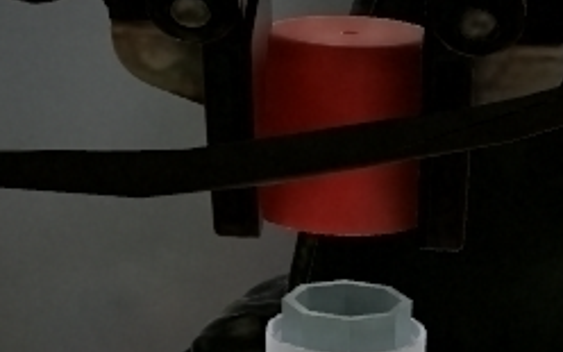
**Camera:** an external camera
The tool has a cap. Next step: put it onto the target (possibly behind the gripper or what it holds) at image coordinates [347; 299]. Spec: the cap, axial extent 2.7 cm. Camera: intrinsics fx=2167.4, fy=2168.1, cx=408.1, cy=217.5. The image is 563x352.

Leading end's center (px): (343, 210)
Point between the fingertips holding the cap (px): (344, 195)
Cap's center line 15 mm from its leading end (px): (347, 109)
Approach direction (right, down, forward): [-0.04, 0.96, 0.27]
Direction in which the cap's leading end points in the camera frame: [-0.04, 0.96, 0.28]
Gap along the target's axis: 13 mm
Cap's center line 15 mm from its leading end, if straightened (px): (347, 109)
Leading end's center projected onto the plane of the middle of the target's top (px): (340, 294)
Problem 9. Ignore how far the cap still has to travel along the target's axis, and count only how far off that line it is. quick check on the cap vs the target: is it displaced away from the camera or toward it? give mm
away from the camera, 2 mm
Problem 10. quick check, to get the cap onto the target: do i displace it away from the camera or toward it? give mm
toward the camera, 2 mm
